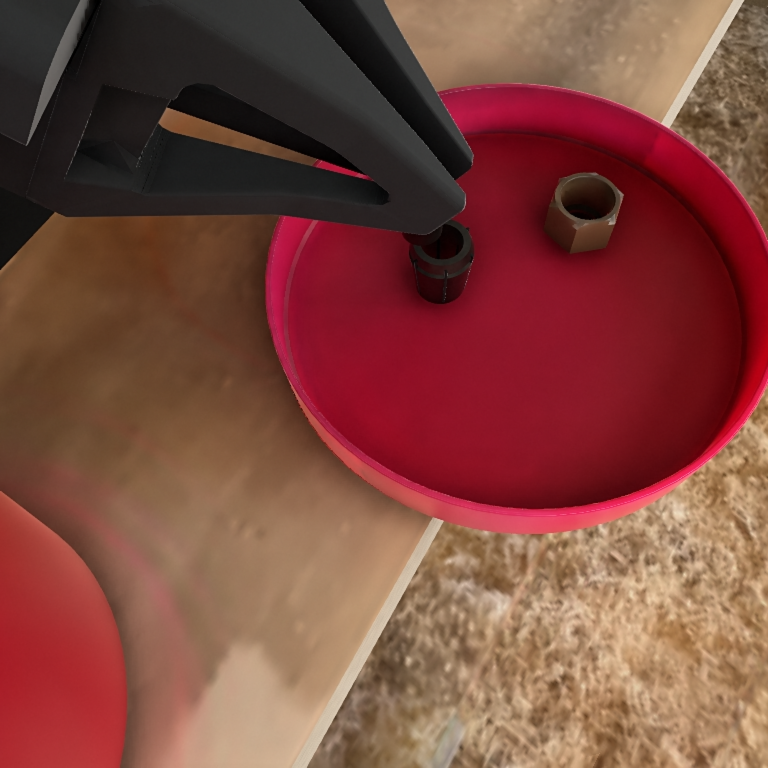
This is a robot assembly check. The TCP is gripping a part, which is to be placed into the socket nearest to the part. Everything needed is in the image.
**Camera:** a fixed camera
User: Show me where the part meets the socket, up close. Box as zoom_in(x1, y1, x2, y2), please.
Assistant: zoom_in(370, 140, 530, 300)
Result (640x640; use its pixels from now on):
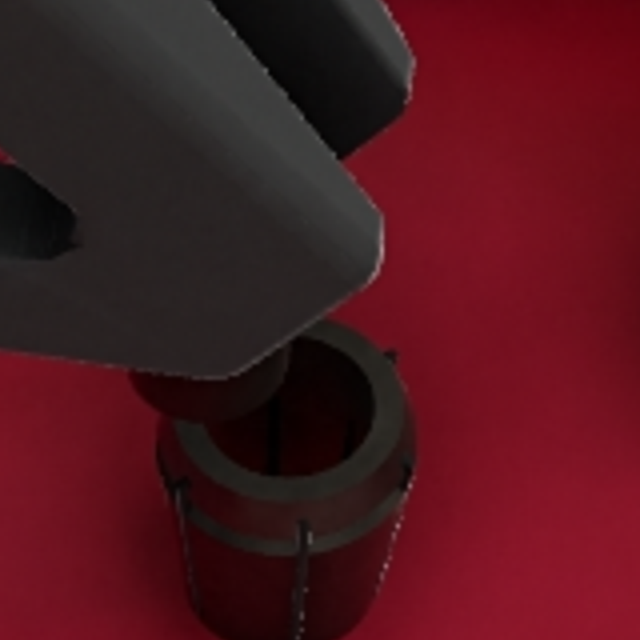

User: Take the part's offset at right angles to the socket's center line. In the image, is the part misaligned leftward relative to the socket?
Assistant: Yes

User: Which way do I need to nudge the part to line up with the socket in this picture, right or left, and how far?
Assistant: Right, 4.8 mm

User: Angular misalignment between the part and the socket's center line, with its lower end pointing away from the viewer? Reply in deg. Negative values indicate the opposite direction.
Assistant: 1

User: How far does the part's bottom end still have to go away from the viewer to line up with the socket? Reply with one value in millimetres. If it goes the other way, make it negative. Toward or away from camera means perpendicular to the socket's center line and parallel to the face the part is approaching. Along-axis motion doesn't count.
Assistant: -1.1

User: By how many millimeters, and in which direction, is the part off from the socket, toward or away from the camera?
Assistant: 1.1 mm away from the camera

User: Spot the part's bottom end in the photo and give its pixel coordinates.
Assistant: (206, 358)

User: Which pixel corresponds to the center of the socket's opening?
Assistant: (287, 406)

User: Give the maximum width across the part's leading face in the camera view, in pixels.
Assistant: 166

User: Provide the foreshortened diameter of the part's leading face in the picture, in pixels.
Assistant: 136

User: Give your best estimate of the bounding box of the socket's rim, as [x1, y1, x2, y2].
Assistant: [202, 336, 374, 477]

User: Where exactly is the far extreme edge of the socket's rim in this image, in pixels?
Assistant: (289, 335)

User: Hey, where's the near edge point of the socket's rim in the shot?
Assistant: (286, 478)

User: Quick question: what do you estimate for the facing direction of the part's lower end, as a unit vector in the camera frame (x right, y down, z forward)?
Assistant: [0.06, 0.41, 0.91]

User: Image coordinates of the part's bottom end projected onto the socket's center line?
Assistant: (289, 375)

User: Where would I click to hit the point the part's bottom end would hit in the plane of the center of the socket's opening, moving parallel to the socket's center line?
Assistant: (206, 389)

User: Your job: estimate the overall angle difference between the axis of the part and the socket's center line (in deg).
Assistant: 2
